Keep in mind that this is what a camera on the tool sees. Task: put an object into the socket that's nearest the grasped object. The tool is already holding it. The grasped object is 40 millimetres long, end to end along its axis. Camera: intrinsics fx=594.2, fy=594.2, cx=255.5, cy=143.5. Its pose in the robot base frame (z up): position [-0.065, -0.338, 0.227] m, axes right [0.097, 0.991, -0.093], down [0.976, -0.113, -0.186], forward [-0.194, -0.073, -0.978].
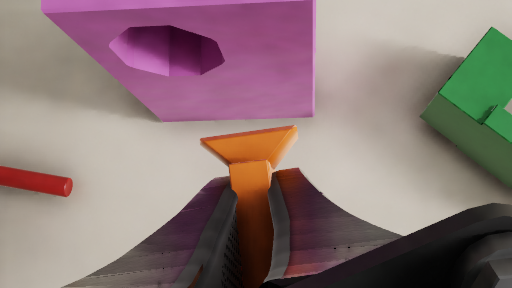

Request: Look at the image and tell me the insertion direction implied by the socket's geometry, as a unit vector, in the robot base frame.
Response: [-1.00, 0.09, 0.00]
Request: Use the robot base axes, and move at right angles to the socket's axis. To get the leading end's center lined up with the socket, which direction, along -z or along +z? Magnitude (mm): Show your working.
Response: Move right ≈ -16.9 mm, along [0.08, 0.98, -0.17]
Move to the far side ≈ 9.2 mm, along [-0.01, -0.17, -0.98]
z: -16.9 × -0.17 + 9.2 × -0.98 = -6.1 mm
=> 6.1 mm -z
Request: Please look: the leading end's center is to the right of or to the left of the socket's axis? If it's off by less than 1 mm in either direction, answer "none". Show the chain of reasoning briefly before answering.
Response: Leading end at (250, 134), socket at (169, 54)
Gap along the axis ≈ 19.8 mm
Pushed straight in, it lands at (249, 40)
Its miss has a component of 80.0 px right
Scale that way ≈ 4.72 px/mm
Offset = 80.0 / 4.72 = 16.9 mm
=> right
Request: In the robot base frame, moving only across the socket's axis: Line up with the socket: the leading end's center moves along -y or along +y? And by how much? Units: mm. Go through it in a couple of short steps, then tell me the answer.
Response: Move right ≈ -16.9 mm, along [0.08, 0.98, -0.17]
Move to the far side ≈ 9.2 mm, along [-0.01, -0.17, -0.98]
y: -16.9 × 0.98 + 9.2 × -0.17 = -18.1 mm
=> 18.1 mm -y
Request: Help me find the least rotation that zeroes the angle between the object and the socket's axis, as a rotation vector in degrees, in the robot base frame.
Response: [0, -5, -6]
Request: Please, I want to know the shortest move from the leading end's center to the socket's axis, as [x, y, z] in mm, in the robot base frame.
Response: [-1.6, -18.2, -6.1]
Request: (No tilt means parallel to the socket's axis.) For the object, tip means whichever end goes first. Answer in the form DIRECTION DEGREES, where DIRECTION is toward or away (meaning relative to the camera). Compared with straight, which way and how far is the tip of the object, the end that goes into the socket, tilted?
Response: toward 4
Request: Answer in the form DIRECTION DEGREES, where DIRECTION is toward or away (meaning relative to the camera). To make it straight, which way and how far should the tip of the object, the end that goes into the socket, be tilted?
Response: away 4
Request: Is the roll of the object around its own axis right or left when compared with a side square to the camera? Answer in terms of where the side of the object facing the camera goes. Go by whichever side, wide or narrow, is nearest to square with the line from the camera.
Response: left
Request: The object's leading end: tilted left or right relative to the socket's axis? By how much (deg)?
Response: 7° left
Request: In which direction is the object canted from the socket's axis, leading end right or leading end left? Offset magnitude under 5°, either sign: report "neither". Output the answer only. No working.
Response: left
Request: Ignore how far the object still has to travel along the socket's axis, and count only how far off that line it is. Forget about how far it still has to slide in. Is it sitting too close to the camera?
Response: Yes
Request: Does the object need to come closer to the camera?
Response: No.
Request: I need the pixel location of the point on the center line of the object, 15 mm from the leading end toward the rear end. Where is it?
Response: (259, 209)
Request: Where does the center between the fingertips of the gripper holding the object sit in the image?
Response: (263, 221)
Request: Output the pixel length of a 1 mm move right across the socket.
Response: 4.6
